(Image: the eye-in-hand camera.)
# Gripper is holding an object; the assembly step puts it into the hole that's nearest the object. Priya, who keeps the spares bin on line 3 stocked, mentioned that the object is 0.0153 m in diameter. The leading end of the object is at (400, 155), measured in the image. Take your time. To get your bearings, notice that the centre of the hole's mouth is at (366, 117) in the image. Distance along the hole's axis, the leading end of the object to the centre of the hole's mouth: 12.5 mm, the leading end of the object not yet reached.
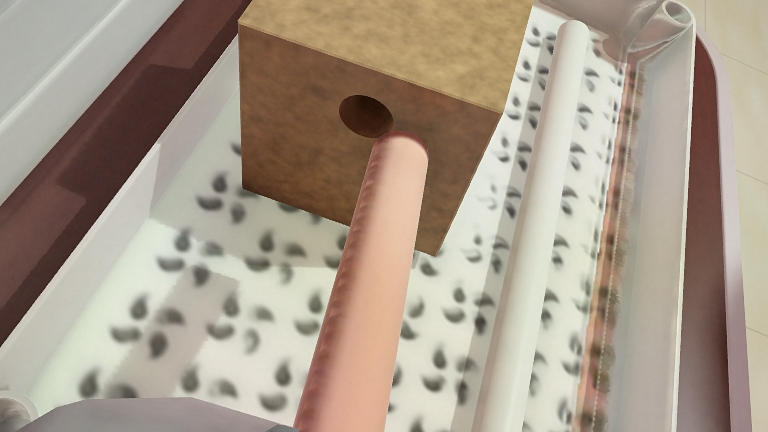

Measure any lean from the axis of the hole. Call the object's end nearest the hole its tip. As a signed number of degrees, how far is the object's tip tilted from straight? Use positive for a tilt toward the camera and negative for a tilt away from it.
-15°
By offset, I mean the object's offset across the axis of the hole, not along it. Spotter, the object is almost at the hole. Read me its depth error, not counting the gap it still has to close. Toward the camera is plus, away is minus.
+5.2 mm
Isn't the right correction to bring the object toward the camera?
No
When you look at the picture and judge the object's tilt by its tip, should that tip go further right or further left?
The tip should go further right.
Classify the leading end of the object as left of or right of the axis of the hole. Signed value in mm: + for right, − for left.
+12.7
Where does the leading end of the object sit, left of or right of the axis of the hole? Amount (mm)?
right, 12.7 mm
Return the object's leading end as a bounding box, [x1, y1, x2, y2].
[372, 130, 428, 178]
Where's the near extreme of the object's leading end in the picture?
(409, 132)
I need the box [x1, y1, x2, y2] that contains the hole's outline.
[338, 95, 393, 138]
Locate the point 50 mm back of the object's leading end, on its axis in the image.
(370, 289)
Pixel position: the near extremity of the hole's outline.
(373, 98)
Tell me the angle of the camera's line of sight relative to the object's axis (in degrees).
35°
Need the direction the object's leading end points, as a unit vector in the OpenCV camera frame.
[0.15, -0.64, 0.76]
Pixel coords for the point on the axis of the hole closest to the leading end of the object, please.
(352, 148)
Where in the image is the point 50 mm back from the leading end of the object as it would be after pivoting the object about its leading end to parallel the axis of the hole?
(338, 314)
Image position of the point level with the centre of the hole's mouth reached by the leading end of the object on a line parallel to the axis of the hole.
(412, 123)
